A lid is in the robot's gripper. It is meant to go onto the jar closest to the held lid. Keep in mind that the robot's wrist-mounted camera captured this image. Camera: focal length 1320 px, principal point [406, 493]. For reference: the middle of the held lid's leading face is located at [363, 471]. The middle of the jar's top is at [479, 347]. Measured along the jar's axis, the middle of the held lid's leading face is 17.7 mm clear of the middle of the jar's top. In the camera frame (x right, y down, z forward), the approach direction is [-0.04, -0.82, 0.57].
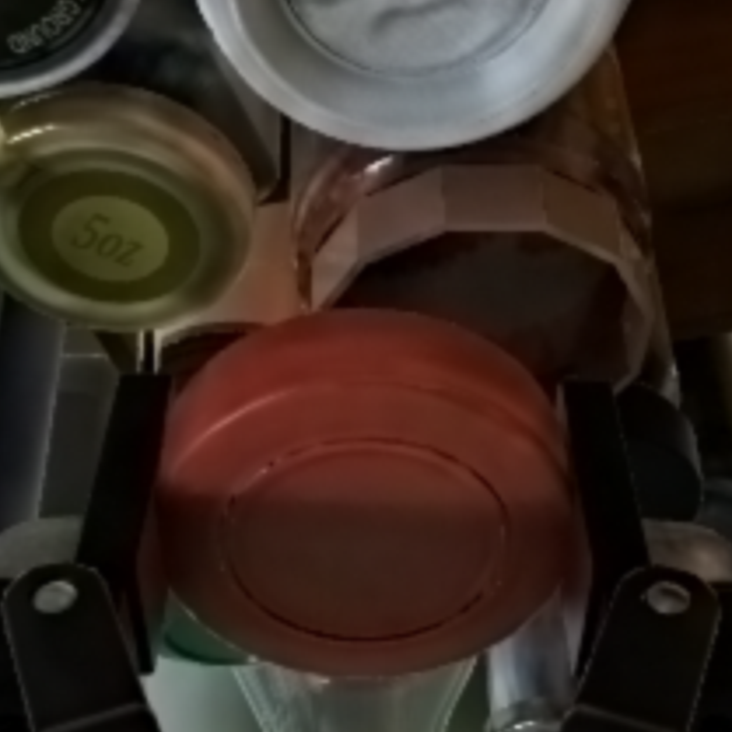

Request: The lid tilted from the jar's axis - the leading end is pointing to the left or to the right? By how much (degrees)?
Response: 0°
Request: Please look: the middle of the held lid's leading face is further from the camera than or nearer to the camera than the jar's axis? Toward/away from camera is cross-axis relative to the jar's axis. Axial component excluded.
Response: Further
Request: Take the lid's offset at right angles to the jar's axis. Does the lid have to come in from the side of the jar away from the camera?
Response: Yes
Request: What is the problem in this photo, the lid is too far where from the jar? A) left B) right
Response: A
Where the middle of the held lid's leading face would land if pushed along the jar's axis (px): [361, 372]
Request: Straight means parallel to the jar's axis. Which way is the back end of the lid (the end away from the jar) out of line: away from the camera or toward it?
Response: Toward it
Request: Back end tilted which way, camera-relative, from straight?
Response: Toward the camera.
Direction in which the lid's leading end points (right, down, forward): [-0.03, -0.69, 0.73]
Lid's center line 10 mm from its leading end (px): [364, 523]
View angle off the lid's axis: 42°
